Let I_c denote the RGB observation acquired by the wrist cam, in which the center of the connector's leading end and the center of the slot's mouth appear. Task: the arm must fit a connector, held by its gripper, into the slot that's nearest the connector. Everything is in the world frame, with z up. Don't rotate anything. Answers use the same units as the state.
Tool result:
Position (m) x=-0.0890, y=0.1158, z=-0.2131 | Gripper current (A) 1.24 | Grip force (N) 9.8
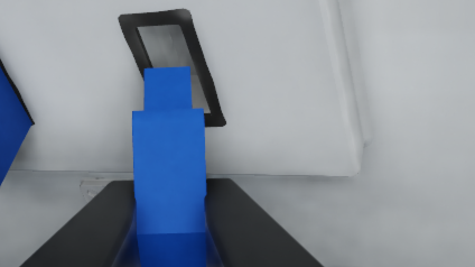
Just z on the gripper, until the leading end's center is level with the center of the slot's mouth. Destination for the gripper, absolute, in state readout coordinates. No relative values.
x=-0.0890, y=0.1158, z=-0.2183
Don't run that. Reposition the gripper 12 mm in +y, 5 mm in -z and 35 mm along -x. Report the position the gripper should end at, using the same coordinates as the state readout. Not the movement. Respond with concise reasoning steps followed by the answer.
Now at x=-0.0890, y=0.1158, z=-0.2131
Move by x=-0.0350, y=0.0120, z=-0.0050
x: -0.0890 - 0.0350 = -0.1240
y: 0.1158 + 0.0120 = 0.1278
z: -0.2131 - 0.0050 = -0.2181
=> x=-0.1240, y=0.1278, z=-0.2181
